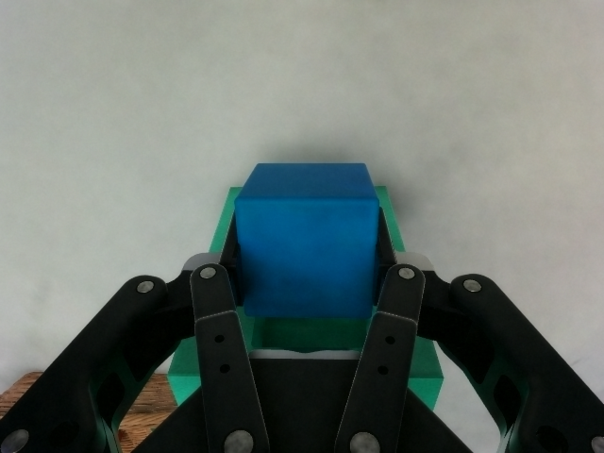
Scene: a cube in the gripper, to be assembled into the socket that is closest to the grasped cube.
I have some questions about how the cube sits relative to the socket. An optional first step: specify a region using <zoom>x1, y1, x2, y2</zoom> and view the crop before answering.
<zoom>170, 50, 470, 350</zoom>
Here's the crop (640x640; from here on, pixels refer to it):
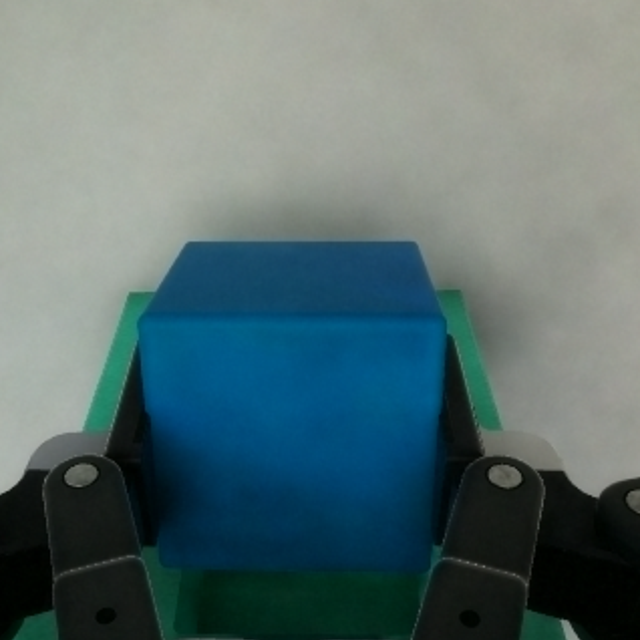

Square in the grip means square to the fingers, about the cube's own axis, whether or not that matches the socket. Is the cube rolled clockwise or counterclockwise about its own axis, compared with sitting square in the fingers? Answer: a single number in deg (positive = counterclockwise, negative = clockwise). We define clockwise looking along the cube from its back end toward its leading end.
-1

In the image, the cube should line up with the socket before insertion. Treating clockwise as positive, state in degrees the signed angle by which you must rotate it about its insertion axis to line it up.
-2°

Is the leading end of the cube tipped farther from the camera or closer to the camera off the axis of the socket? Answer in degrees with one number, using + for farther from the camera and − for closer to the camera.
-12

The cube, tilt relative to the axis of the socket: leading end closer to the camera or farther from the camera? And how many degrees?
closer, 12°

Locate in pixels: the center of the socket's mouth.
(309, 532)

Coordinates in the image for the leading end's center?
(298, 501)

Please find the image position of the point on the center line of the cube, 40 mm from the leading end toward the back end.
(296, 321)

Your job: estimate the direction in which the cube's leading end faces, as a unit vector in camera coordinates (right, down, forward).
[0.02, 0.91, 0.40]

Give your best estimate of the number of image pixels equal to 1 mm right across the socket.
4.6

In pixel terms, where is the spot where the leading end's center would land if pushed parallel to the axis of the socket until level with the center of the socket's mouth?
(298, 532)
